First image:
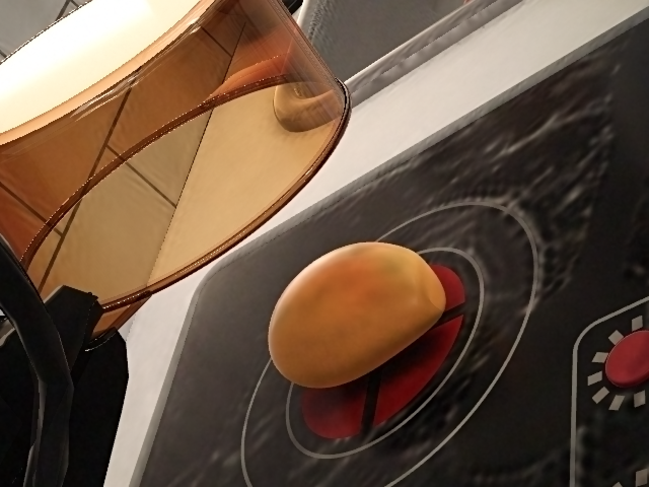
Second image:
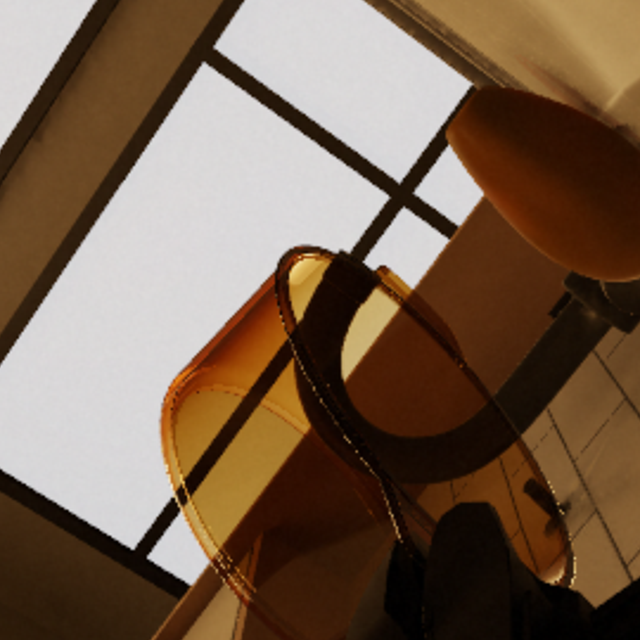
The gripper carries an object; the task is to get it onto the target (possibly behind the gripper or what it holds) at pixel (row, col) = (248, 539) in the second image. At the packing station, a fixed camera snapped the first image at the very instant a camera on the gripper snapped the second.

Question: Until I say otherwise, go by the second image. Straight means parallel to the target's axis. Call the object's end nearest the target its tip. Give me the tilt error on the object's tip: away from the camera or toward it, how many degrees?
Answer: Toward the camera, 4°
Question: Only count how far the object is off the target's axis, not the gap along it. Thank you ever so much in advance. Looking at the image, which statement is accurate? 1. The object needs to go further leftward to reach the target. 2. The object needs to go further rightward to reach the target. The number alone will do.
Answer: 1
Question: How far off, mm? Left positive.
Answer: -3 mm
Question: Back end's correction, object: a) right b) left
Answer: a
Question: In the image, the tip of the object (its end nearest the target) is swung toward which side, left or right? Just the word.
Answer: right
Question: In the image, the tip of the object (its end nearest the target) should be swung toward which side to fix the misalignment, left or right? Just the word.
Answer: left
